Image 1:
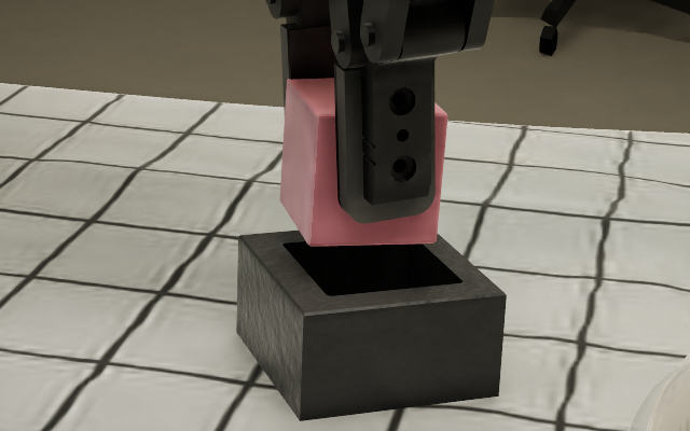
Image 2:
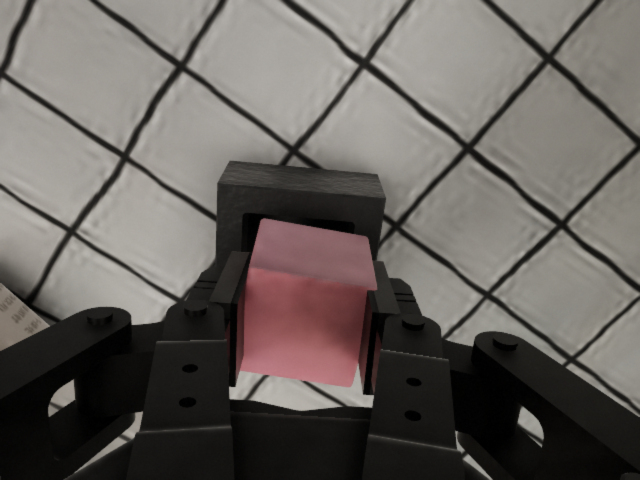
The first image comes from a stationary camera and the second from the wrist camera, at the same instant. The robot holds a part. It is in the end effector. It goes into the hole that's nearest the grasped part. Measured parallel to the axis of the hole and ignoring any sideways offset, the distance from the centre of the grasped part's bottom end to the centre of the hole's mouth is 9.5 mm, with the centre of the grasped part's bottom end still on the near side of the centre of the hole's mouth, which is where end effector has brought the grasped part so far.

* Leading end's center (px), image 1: [356, 222]
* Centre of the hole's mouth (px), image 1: [370, 262]
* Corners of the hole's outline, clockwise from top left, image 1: [281, 243], [409, 232], [464, 282], [327, 296]
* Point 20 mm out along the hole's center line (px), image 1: [374, 185]
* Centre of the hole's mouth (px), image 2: [294, 266]
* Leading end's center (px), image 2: [306, 272]
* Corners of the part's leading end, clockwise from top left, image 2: [261, 216], [368, 235], [346, 323], [246, 306]
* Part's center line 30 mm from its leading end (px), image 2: [303, 326]
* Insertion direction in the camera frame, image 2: [-0.01, -0.39, 0.92]
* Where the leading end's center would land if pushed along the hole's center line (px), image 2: [306, 259]
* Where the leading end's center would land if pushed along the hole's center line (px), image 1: [354, 258]
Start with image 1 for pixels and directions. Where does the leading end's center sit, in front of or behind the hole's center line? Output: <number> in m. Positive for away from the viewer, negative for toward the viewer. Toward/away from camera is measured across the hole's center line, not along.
+0.0022
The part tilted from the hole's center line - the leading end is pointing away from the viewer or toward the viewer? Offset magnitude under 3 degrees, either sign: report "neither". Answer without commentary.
neither
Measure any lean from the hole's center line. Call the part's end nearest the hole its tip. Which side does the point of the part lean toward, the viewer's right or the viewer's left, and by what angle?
The viewer's left, 2°
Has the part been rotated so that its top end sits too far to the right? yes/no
yes
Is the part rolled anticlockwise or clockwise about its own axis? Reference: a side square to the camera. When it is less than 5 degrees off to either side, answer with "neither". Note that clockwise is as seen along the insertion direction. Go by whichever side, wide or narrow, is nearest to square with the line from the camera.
Anticlockwise
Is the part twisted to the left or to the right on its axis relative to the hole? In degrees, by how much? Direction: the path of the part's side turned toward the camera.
Left, 5 degrees
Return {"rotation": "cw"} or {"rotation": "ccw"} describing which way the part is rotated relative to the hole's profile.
{"rotation": "cw"}
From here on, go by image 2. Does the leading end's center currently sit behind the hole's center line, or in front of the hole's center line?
In front
